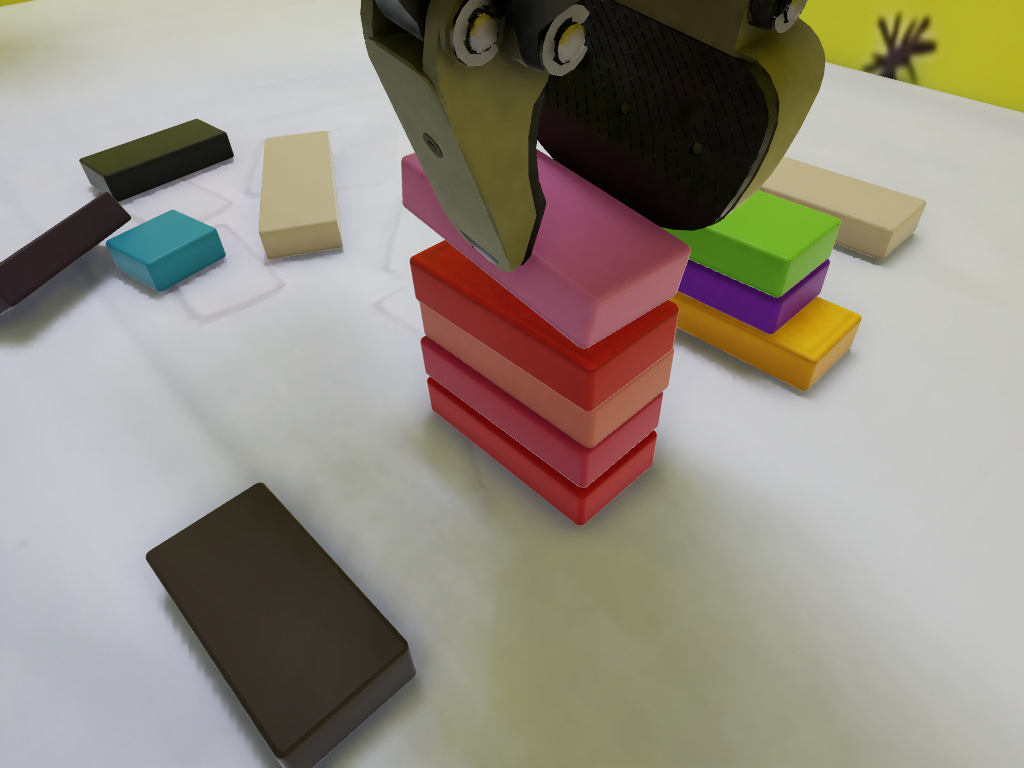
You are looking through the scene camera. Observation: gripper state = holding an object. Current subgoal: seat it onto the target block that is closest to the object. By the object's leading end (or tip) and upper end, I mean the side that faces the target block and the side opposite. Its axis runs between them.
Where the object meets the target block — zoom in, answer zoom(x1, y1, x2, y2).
zoom(320, 0, 870, 550)
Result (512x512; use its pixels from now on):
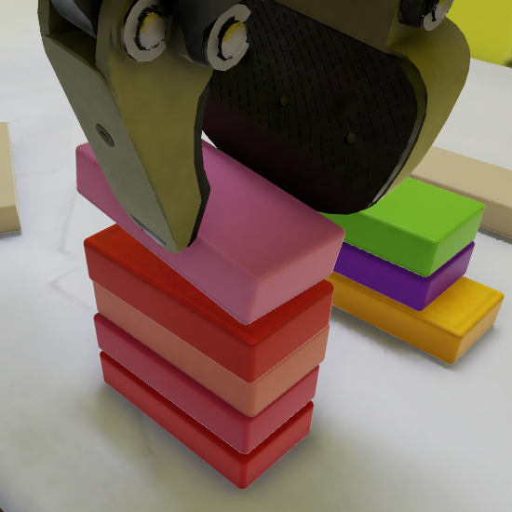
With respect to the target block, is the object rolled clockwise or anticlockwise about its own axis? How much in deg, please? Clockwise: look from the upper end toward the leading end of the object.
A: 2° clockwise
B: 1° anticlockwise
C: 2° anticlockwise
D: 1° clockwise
A
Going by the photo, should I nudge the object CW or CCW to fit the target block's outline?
Nudge it 2° CCW.
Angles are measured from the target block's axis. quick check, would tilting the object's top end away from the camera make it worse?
no
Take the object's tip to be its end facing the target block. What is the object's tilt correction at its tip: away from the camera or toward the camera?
The tip needs 4° toward the camera.
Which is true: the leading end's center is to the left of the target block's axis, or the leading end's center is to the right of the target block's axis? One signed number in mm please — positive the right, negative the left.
-0.5
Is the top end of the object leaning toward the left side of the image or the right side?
Right side
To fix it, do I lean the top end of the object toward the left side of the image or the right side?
Left side
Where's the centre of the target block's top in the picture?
(201, 259)
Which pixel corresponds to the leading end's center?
(198, 232)
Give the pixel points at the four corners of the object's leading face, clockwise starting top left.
(74, 192), (163, 158), (333, 275), (244, 329)
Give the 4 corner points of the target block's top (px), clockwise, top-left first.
(78, 239), (163, 196), (339, 283), (252, 346)
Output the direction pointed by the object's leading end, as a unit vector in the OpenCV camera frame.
[-0.09, 0.68, 0.73]
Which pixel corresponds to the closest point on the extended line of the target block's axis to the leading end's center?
(200, 232)
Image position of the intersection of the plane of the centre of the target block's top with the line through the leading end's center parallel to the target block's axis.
(198, 259)
